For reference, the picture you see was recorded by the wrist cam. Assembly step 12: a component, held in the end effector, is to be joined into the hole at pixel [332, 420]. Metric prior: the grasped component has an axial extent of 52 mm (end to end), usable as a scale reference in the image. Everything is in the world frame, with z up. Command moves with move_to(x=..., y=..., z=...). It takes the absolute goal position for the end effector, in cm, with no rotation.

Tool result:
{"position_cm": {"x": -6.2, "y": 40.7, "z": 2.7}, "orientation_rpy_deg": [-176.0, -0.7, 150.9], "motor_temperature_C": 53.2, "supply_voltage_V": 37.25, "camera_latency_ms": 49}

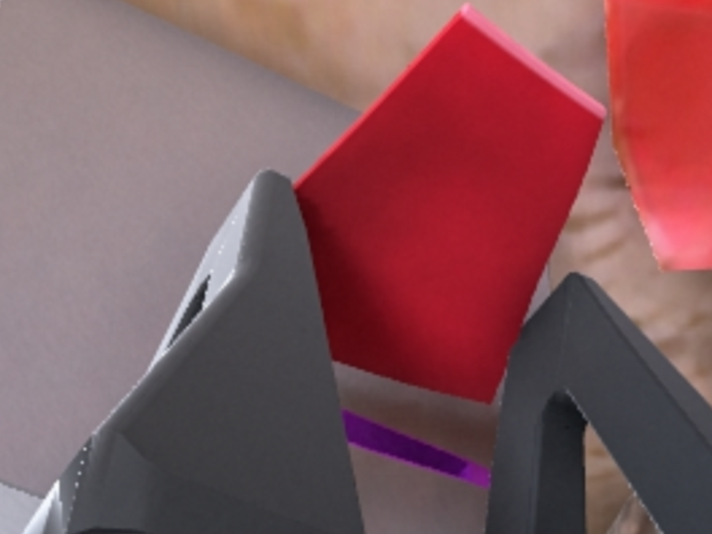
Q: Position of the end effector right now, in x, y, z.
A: {"x": -6.2, "y": 40.7, "z": 2.7}
